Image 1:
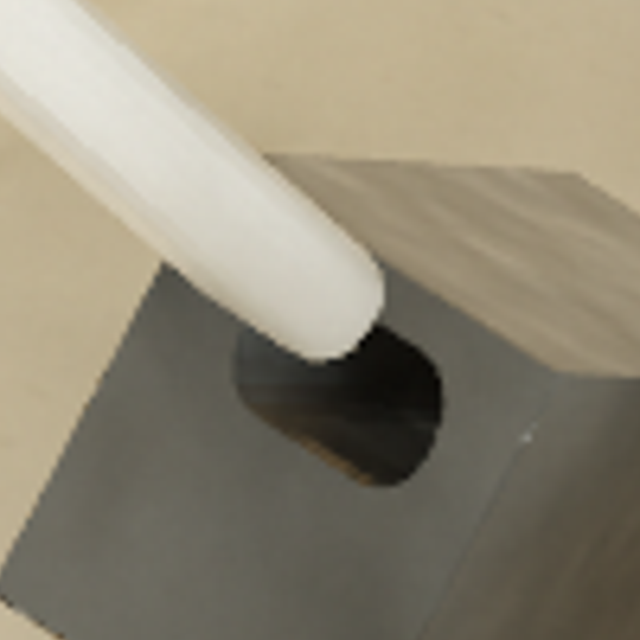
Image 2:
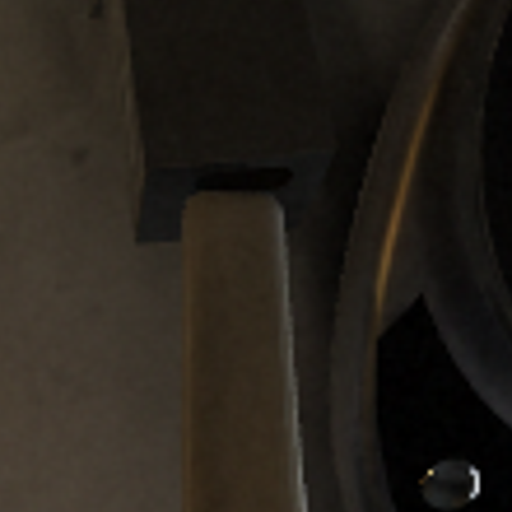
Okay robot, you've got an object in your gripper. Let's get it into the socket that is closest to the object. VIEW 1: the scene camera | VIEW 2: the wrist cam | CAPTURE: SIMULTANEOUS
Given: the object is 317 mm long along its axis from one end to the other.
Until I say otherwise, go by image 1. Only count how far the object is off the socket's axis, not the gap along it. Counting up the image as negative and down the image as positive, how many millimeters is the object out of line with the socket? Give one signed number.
-6.1 mm
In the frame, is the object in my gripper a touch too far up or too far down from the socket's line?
up
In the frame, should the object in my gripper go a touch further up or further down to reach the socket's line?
down
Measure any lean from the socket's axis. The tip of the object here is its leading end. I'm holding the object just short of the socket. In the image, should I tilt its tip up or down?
Up
